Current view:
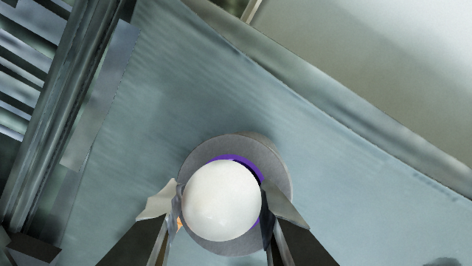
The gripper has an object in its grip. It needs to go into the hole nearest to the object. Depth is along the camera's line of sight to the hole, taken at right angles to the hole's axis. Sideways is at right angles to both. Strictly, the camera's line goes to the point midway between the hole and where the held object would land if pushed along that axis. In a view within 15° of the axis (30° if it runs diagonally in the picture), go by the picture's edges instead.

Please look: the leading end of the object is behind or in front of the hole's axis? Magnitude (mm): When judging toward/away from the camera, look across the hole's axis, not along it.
2.1 mm in front
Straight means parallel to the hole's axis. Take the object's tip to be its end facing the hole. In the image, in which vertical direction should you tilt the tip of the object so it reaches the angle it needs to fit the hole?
Down
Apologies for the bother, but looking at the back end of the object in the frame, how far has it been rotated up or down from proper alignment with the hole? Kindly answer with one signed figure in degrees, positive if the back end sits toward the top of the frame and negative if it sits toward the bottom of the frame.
-3°
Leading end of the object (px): (224, 197)
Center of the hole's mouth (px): (229, 193)
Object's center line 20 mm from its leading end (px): (212, 205)
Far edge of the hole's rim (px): (199, 205)
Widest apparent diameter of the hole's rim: 71 px
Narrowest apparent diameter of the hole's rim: 65 px
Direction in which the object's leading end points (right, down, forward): [0.24, 0.08, 0.97]
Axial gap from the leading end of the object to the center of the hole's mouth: 16.4 mm
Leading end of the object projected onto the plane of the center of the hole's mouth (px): (233, 194)
